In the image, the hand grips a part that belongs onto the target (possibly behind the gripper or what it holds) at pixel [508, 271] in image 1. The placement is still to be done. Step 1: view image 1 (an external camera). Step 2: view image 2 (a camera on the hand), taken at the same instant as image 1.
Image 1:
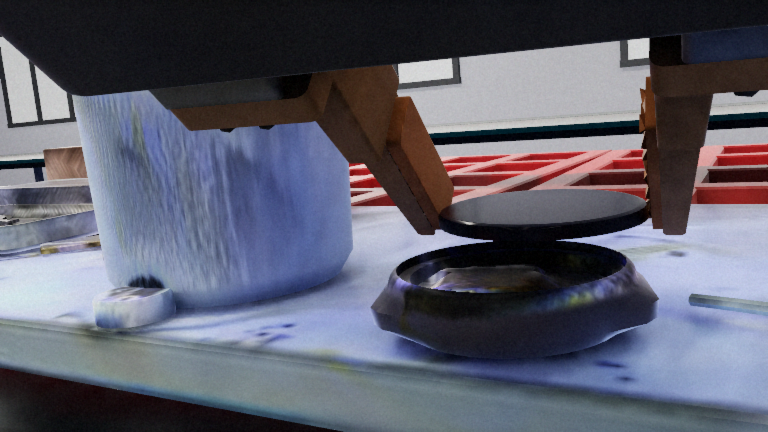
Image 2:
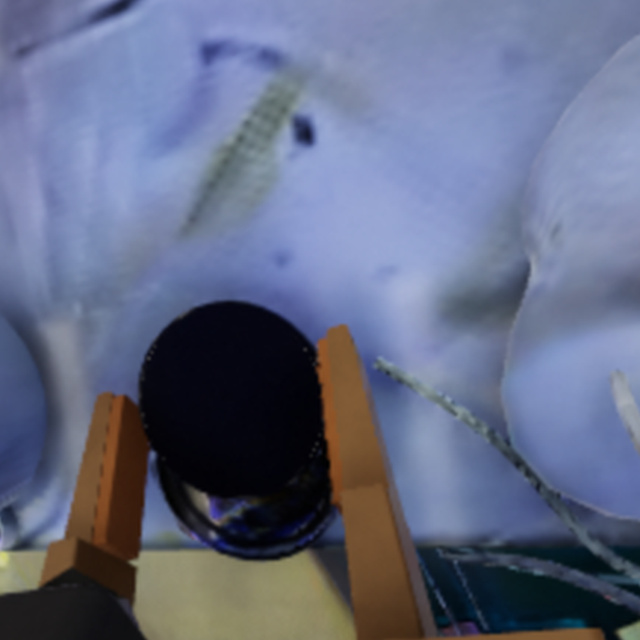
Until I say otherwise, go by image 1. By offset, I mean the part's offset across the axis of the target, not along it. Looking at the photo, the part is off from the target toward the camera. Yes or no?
No
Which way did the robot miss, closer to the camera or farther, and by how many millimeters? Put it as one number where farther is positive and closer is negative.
+15.3 mm
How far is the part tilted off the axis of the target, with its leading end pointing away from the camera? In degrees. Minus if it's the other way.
1.6
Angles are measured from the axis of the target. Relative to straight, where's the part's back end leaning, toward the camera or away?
It's leaning toward the camera.
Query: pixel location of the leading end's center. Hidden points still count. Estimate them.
[540, 218]
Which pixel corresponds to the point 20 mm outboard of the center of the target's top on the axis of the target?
[502, 173]
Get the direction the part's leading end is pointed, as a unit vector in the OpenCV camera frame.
[0.09, 0.98, 0.18]
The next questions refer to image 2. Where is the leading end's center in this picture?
[231, 402]
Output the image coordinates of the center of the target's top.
[246, 465]
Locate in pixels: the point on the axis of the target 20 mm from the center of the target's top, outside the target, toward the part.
[217, 491]
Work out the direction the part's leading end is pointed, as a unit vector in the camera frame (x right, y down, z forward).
[0.33, -0.20, 0.92]
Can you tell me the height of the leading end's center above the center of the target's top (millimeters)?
8.1 mm
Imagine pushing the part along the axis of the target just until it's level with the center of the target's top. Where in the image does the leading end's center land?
[242, 396]
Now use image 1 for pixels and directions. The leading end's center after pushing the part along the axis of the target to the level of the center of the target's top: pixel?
[542, 254]
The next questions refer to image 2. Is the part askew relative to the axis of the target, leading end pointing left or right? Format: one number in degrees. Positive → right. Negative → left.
-0.8
